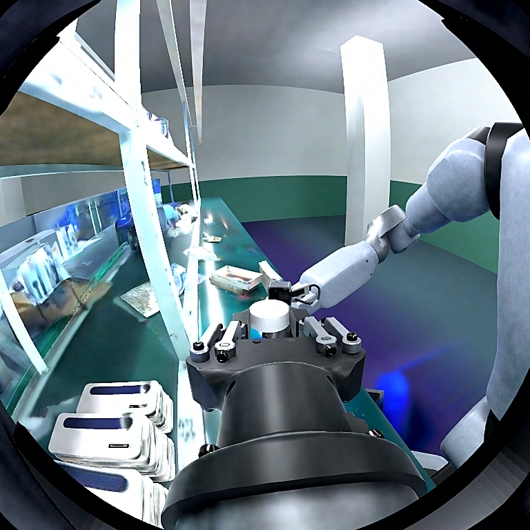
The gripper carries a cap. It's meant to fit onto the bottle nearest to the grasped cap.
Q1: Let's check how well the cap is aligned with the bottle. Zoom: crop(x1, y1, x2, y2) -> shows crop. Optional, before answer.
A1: crop(220, 290, 320, 390)
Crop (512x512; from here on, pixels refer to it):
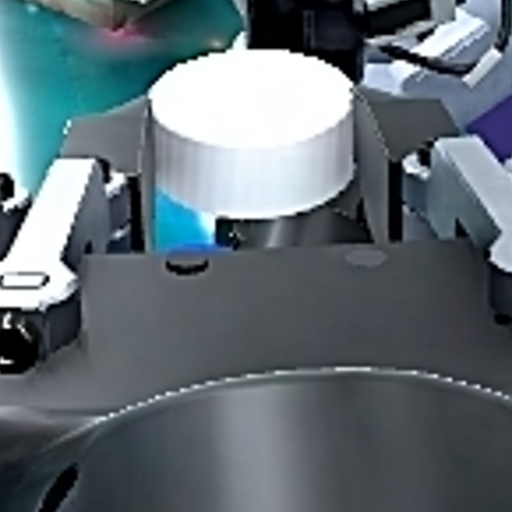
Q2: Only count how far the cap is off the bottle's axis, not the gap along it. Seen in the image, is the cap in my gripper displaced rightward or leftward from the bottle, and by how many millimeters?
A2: Rightward, 11.9 mm
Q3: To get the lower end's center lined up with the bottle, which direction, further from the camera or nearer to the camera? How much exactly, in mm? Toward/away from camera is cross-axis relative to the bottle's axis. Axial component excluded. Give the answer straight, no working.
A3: 6.1 mm nearer
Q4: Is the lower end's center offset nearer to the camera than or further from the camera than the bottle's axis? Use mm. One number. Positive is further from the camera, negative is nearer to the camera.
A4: 6.1
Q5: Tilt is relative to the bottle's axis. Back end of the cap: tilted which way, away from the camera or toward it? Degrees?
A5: Away from the camera, 4.7°
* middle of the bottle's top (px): (195, 292)
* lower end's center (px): (253, 165)
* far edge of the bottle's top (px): (194, 243)
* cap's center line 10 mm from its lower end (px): (252, 117)
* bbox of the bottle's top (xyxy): [115, 242, 276, 346]
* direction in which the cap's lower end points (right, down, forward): [0.03, 0.96, 0.29]
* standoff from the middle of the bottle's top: 24.4 mm
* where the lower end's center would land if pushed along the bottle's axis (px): (257, 268)
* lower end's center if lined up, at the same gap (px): (188, 188)
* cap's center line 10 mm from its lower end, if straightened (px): (252, 119)
